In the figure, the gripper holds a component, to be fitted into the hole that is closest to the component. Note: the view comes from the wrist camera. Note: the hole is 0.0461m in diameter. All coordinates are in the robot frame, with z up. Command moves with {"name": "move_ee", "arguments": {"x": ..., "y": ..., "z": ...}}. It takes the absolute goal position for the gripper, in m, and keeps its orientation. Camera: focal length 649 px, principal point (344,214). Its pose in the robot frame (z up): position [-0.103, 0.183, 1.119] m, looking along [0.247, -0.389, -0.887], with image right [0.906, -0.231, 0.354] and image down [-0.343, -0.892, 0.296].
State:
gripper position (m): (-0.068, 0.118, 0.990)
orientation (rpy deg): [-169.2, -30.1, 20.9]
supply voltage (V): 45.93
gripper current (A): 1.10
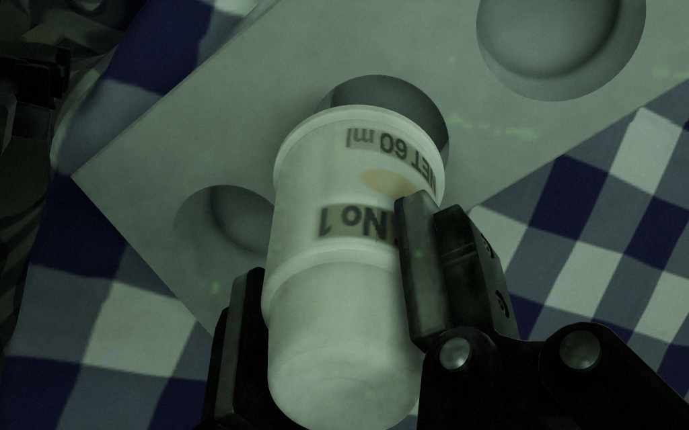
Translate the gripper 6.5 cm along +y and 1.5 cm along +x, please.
{"name": "move_ee", "arguments": {"x": -0.053, "y": 0.183, "z": 0.990}}
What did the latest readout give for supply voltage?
45.93 V
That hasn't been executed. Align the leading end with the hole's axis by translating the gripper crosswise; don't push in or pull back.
{"name": "move_ee", "arguments": {"x": -0.069, "y": 0.115, "z": 0.990}}
